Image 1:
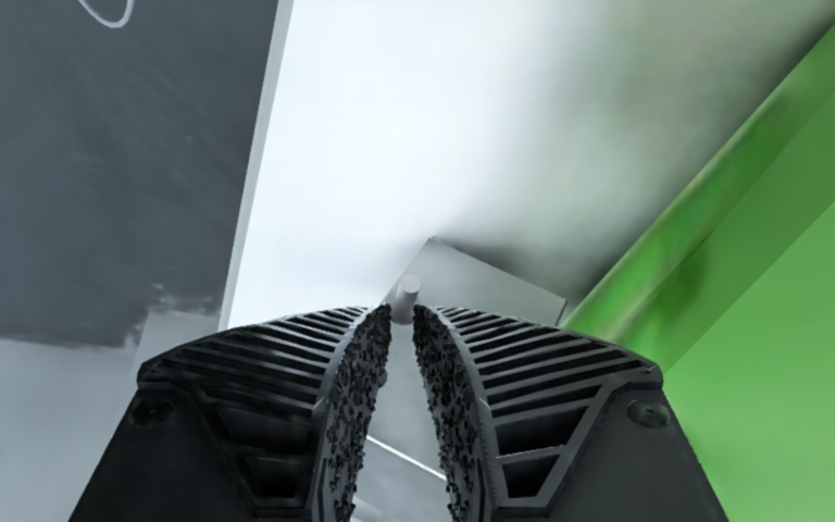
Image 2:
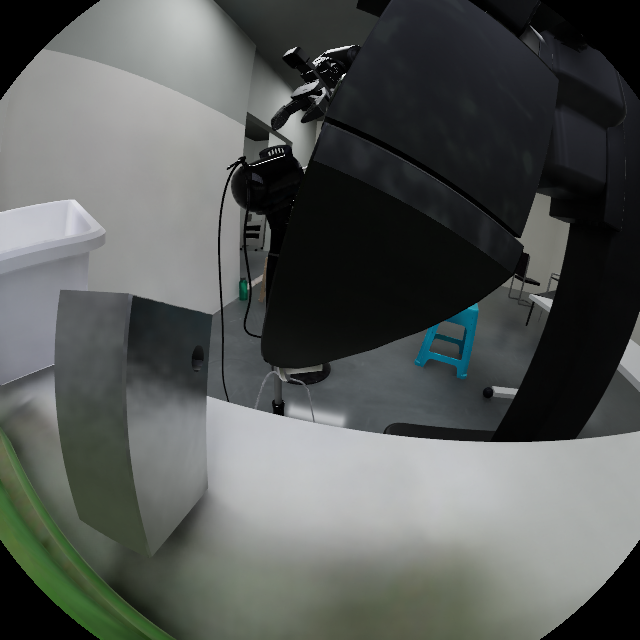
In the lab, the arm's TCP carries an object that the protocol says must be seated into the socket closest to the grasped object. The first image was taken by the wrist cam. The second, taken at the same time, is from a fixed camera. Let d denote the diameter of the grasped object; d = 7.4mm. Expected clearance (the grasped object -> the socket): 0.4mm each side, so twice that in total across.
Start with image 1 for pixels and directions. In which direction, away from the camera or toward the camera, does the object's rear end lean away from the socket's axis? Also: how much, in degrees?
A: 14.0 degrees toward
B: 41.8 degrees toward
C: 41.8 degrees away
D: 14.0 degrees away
A
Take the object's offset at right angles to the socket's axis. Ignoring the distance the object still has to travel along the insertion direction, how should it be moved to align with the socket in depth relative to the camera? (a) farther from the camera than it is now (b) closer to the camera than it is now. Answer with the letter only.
a
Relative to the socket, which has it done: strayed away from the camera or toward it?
toward
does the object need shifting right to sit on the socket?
no
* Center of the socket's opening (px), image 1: [369, 374]
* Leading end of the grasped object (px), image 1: [401, 310]
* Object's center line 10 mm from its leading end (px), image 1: [409, 286]
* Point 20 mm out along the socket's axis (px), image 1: [380, 317]
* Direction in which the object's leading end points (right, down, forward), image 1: [-0.17, 0.51, 0.85]
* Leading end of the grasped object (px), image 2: [279, 367]
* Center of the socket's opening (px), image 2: [197, 358]
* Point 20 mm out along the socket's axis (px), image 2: [262, 367]
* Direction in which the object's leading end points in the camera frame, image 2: [-0.98, 0.14, 0.12]
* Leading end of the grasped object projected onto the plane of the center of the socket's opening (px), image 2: [191, 356]
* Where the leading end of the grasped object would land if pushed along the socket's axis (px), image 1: [384, 386]
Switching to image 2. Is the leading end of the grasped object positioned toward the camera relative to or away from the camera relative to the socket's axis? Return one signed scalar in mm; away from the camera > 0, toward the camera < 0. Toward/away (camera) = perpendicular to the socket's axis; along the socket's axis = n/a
-4.4
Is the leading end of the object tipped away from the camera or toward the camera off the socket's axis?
Away
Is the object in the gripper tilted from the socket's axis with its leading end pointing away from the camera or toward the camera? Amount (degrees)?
8.3 degrees away
